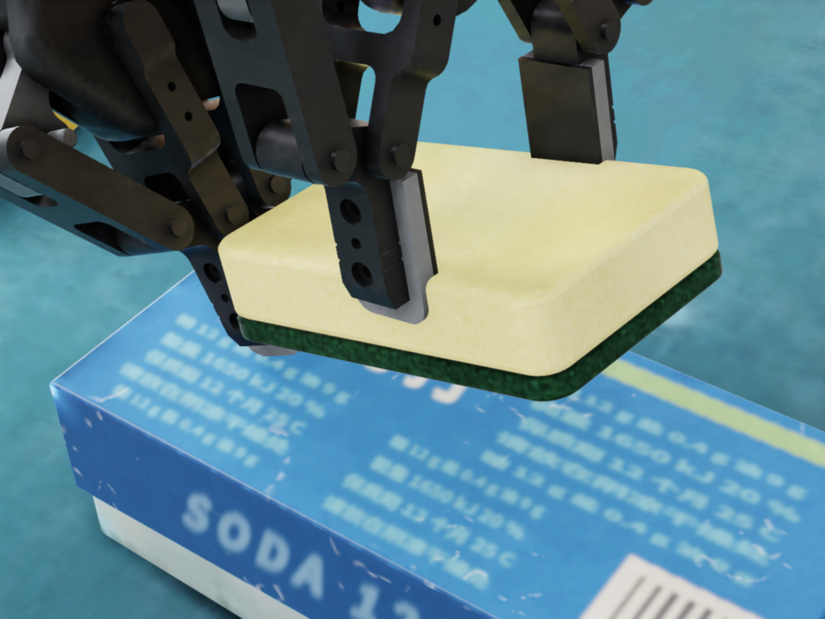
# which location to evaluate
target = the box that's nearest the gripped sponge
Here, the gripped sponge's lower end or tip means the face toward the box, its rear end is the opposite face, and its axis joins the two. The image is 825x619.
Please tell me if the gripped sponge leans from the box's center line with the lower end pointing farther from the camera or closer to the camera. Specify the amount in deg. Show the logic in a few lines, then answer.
Lower end at (475, 303)
20 mm back along its center line: (459, 233)
If it were straight, that would be at (471, 241)
The difference has a component of 11.8 px farther from the camera
At about 2.41 px/mm, that's 11.8 / 2.41 = 4.9 mm
Its rear end leans asin(4.9 / 20) = 14° that way, so its lower end points closer to the camera
Final answer: Closer, 14°

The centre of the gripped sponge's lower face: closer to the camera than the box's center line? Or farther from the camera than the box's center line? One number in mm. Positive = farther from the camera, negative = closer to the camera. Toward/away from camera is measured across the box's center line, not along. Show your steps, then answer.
Lower end at (475, 303), box at (467, 428)
Gap along the axis ≈ 38.3 mm
Pushed straight on, it lands at (482, 414)
Its miss has a component of 12.1 px farther from the camera
Scale that way ≈ 2.54 px/mm
Offset = 12.1 / 2.54 = 4.8 mm
Final answer: 4.8

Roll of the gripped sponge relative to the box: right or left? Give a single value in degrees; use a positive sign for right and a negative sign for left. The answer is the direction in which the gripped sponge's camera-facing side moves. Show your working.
Across its lower end, its midline runs from (381, 370) to (561, 243)
Matched to the box, that would run from (384, 371) to (557, 243)
So it's rolled about 2° left
Final answer: -2

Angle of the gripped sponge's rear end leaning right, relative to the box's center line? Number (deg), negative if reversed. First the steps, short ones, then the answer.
Lower end at (475, 303)
20 mm back along its center line: (459, 233)
If it were straight, that would be at (471, 241)
The difference has a component of 11.4 px left
At about 4.01 px/mm, that's 11.4 / 4.01 = 2.8 mm
Its rear end leans asin(2.8 / 20) = 8° that way, so its lower end points right
Final answer: -8
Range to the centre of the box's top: 50.1 cm
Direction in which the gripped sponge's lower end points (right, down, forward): [0.22, 0.89, 0.41]
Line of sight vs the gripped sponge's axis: 66°
